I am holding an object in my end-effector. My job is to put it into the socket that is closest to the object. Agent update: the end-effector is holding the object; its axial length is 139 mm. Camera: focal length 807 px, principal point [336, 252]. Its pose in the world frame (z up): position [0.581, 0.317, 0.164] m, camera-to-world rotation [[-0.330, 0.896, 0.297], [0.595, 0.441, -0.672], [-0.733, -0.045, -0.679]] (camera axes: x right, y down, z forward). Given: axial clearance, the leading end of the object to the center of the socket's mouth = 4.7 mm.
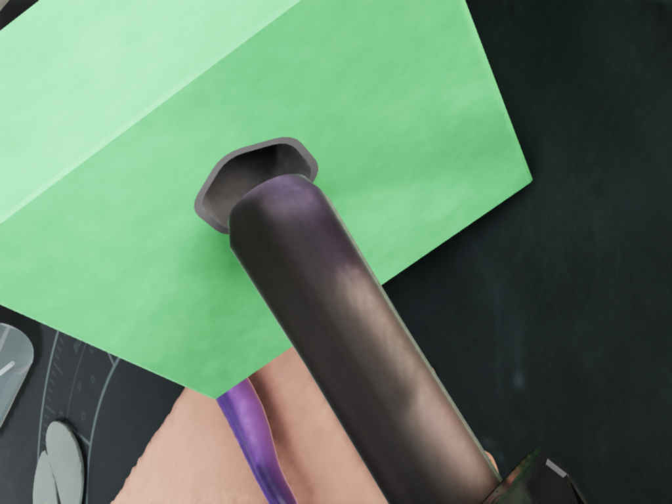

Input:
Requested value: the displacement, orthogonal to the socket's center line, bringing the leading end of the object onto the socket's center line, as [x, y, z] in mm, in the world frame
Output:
[1.7, -0.6, -1.7]
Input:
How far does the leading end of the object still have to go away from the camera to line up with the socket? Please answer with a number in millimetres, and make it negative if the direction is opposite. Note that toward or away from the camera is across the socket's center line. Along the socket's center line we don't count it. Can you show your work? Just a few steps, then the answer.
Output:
Leading end at [265, 198], socket at [257, 187]
Gap along the axis ≈ 4.7 mm
Pushed straight in, it lands at [255, 179]
Its miss has a component of 8.4 px nearer to the camera
Scale that way ≈ 3.51 px/mm
Offset = 8.4 / 3.51 = 2.4 mm
So: 2.4
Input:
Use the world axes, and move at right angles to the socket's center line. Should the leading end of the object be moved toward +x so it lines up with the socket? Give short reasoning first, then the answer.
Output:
Move to the right ≈ -0.3 mm, along [-0.71, 0.27, -0.65]
Move further from the camera ≈ 2.4 mm, along [0.60, -0.23, -0.76]
x: -0.3 × -0.71 + 2.4 × 0.6 = 1.7 mm
So: Yes
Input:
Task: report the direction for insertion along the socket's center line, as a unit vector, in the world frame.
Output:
[-0.35, -0.94, 0.00]
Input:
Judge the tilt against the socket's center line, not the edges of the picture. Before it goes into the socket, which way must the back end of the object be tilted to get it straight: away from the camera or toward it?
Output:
The back end must be tilted 9° toward the camera.
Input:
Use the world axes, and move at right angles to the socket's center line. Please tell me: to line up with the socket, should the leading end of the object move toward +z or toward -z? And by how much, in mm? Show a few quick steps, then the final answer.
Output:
Move to the right ≈ -0.3 mm, along [-0.71, 0.27, -0.65]
Move further from the camera ≈ 2.4 mm, along [0.60, -0.23, -0.76]
z: -0.3 × -0.65 + 2.4 × -0.76 = -1.6 mm
So: 1.6 mm -z
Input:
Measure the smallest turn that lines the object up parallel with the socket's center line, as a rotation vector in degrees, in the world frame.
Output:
[8, -3, 5]
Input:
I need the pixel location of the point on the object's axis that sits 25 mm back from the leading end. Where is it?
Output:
[336, 314]
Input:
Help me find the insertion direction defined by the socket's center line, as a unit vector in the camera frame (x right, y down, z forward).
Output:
[-0.44, -0.73, 0.52]
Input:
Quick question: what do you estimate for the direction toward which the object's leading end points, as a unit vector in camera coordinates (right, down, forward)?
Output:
[-0.50, -0.78, 0.38]
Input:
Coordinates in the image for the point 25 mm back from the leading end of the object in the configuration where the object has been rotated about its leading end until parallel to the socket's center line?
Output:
[327, 307]
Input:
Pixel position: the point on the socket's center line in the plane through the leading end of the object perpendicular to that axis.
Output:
[268, 206]
